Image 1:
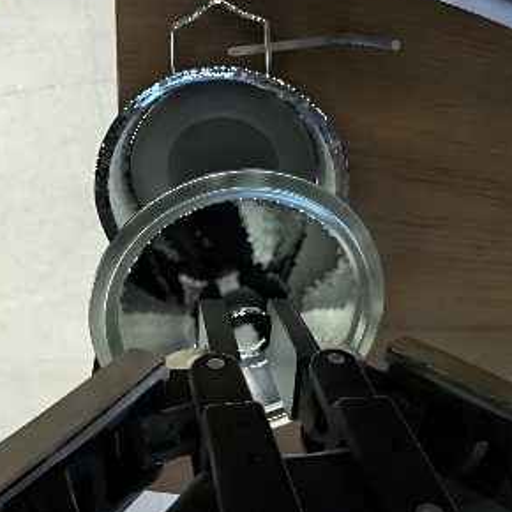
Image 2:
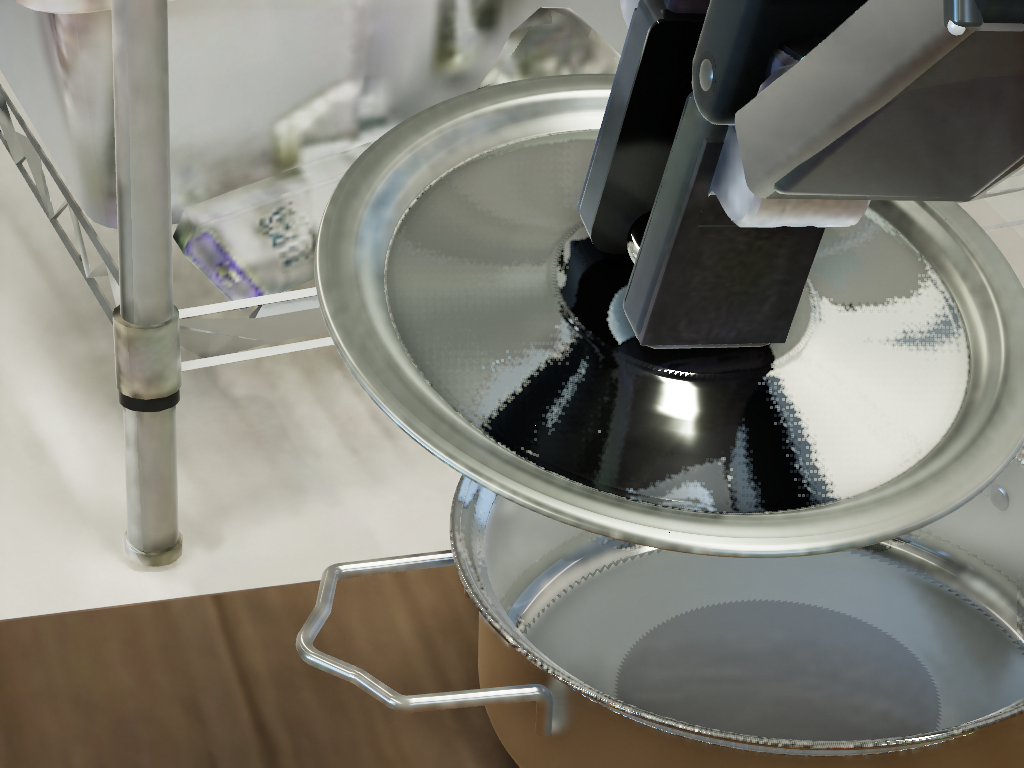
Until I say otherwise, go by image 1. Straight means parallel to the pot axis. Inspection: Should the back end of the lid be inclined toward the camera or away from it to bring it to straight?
The back end should be inclined 5° away from the camera.

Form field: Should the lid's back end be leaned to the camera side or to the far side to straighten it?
The back end should be leaned 5° to the far side.

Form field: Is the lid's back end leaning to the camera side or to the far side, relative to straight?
The back end leans 5° to the camera side.

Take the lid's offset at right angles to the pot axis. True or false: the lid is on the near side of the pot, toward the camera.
False

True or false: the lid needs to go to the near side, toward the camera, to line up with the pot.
True

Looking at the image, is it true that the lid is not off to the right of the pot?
No

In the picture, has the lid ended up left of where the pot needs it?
No

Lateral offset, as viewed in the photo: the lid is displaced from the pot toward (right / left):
Right

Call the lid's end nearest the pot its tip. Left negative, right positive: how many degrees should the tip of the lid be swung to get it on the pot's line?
10°
